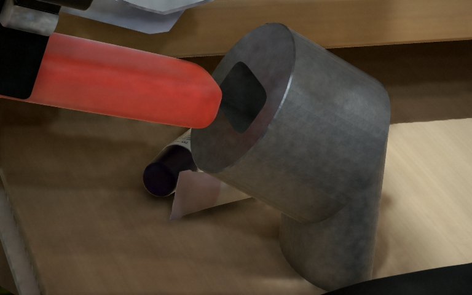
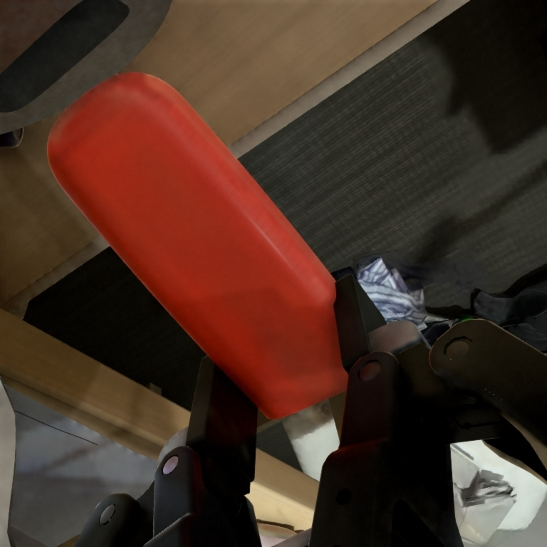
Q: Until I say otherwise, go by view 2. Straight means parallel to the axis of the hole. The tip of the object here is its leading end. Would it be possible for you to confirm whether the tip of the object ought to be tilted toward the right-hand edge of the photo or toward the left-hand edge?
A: It ought to be tilted toward the right-hand edge.
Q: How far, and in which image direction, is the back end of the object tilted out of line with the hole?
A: 7° to the right
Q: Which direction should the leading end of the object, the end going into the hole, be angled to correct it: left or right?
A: right
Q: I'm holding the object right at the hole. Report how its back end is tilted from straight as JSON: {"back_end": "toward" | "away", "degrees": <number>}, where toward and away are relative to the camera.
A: {"back_end": "away", "degrees": 16}
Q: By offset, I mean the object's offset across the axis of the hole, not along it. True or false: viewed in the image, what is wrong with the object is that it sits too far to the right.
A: True
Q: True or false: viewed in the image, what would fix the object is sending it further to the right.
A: False
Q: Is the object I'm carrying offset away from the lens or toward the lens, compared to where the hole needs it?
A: It's offset away from the lens.
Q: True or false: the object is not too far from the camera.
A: False
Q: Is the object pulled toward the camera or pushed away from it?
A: pushed
